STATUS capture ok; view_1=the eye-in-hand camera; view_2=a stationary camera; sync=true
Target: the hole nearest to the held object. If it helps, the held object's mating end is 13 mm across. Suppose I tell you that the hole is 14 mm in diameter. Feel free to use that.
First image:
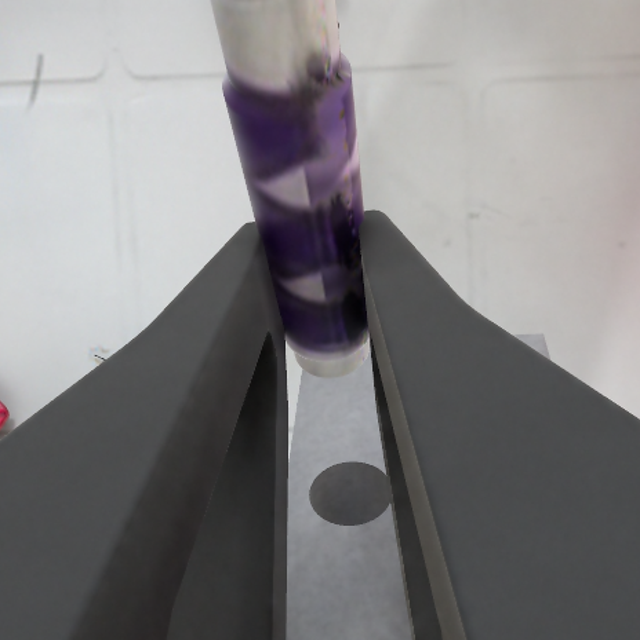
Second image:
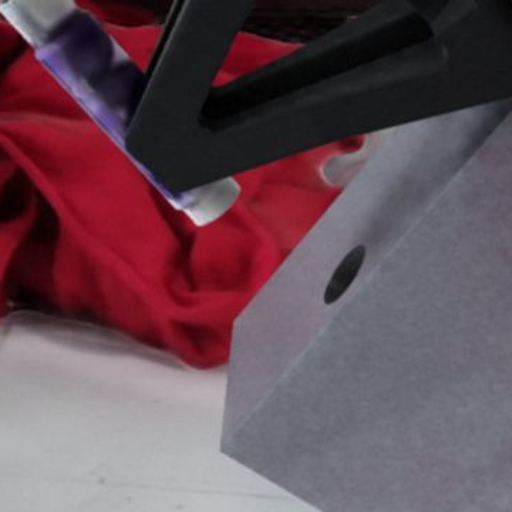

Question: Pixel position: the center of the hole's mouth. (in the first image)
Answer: (350, 492)
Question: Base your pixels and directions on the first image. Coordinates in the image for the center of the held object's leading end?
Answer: (331, 347)
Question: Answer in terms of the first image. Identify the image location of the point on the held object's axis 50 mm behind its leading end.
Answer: (278, 32)
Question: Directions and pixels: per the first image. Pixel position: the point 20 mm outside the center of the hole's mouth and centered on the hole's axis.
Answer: (340, 403)
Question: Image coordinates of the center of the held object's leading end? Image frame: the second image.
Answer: (218, 205)
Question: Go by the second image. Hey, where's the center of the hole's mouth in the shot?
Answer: (344, 274)
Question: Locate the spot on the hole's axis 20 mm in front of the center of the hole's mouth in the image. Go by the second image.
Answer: (263, 221)
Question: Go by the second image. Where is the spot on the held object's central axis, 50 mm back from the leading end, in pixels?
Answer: (44, 14)
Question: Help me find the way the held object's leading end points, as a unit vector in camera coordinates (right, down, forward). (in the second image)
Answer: [0.59, 0.69, 0.42]
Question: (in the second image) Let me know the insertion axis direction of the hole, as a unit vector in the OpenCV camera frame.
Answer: [0.79, 0.52, 0.33]
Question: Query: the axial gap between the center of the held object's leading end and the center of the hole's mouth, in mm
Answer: 29.3 mm
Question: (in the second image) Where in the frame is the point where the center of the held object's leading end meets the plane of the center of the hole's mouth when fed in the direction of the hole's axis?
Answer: (338, 283)
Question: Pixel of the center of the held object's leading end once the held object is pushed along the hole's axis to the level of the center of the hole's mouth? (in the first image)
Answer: (347, 483)
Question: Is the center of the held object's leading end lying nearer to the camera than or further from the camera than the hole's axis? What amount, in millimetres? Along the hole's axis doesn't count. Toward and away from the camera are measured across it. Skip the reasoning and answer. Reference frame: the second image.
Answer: Further, 0.3 mm
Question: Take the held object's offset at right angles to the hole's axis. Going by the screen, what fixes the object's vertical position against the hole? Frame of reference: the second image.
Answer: Bring it higher
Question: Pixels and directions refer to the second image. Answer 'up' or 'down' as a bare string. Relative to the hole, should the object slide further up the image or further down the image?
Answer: up
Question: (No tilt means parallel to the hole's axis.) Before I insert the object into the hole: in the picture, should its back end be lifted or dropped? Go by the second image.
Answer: Dropped
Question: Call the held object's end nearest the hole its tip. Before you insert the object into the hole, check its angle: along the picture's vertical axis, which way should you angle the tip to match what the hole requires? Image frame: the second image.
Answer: Up
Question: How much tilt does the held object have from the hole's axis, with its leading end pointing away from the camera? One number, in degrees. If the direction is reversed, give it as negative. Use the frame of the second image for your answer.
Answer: 7
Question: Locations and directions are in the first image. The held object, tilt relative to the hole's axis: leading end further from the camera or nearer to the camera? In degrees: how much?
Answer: Further, 16°
